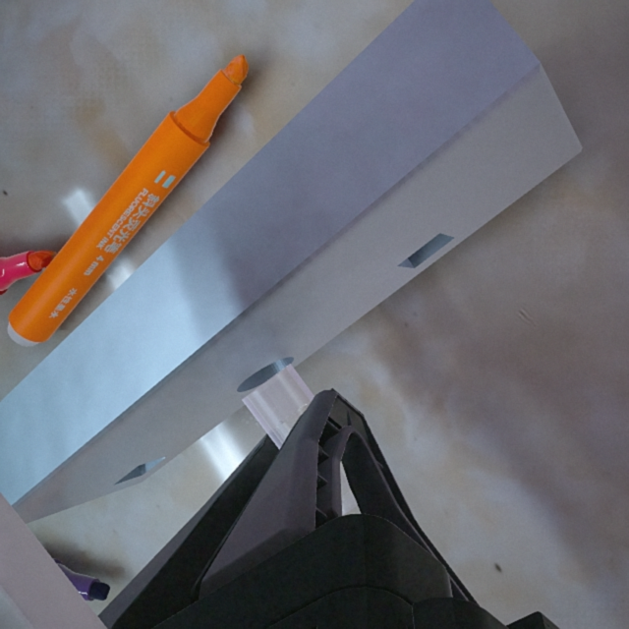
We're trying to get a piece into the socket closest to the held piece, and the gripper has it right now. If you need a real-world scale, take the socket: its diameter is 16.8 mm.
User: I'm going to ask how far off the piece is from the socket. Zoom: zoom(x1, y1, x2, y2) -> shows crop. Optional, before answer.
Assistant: zoom(170, 270, 470, 570)
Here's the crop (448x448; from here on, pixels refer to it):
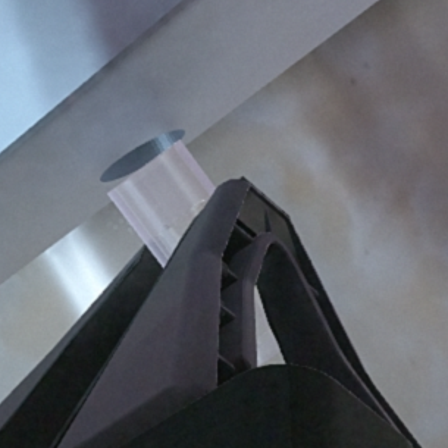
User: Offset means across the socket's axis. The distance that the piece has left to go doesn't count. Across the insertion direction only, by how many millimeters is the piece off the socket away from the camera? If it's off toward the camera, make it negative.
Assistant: -4 mm
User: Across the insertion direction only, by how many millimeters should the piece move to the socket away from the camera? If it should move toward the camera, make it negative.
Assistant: +4 mm
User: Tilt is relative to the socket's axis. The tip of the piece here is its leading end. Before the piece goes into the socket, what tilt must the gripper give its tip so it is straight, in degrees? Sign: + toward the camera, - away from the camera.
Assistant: -12°
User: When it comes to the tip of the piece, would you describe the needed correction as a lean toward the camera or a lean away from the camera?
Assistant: Away
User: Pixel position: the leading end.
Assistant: x=143, y=166
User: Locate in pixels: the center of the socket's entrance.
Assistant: x=143, y=156
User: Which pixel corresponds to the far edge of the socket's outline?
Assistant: x=147, y=164
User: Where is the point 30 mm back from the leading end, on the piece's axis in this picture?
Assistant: x=250, y=311
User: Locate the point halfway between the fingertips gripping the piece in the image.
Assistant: x=217, y=237
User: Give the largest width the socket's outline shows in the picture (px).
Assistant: 98 px
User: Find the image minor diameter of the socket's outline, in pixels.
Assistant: 20 px
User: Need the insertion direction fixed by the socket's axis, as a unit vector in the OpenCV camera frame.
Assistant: [-0.51, -0.82, 0.25]
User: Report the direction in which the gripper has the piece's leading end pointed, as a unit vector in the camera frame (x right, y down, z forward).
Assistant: [-0.60, -0.80, 0.03]
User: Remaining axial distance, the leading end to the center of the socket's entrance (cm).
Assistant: 0.2 cm
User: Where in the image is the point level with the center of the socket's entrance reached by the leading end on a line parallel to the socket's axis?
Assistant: x=136, y=154
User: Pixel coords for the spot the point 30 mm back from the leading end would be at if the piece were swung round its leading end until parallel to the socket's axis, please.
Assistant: x=235, y=325
